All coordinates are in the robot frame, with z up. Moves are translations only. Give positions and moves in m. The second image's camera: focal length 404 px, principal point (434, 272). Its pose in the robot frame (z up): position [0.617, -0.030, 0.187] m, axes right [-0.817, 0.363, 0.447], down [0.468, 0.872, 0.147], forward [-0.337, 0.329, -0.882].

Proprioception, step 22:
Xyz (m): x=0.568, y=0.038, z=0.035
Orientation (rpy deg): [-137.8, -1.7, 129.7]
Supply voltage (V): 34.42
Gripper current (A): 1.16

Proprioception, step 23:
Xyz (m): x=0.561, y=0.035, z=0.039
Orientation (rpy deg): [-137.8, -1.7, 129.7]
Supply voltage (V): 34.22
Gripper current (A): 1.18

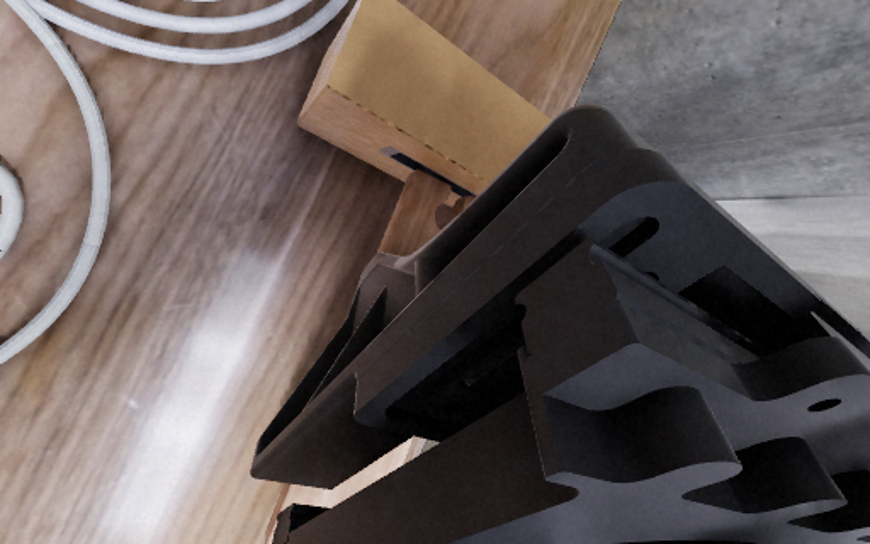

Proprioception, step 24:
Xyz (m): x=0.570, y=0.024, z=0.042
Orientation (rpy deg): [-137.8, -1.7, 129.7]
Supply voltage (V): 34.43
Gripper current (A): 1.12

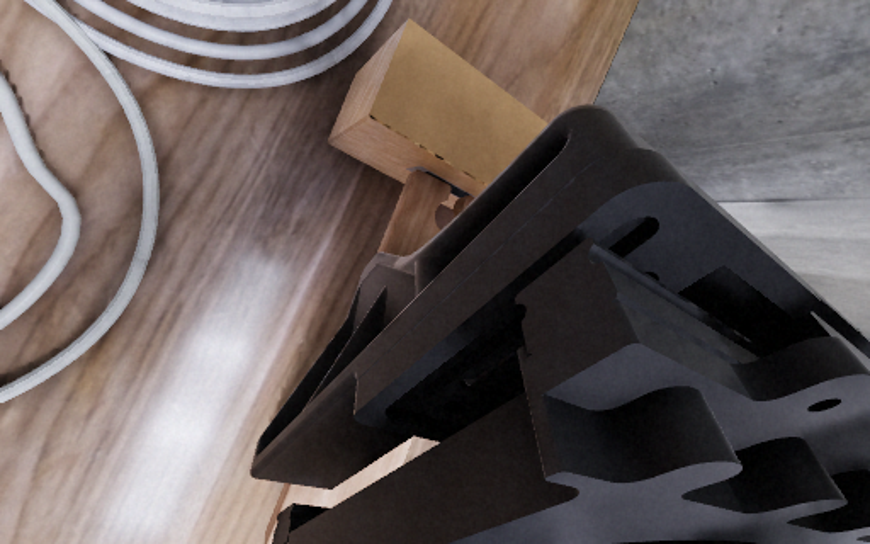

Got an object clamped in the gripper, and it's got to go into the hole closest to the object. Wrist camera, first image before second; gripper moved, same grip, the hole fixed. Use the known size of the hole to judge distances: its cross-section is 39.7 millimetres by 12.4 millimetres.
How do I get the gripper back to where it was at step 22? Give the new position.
x=0.568, y=0.038, z=0.035

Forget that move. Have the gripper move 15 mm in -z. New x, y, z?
x=0.570, y=0.024, z=0.027
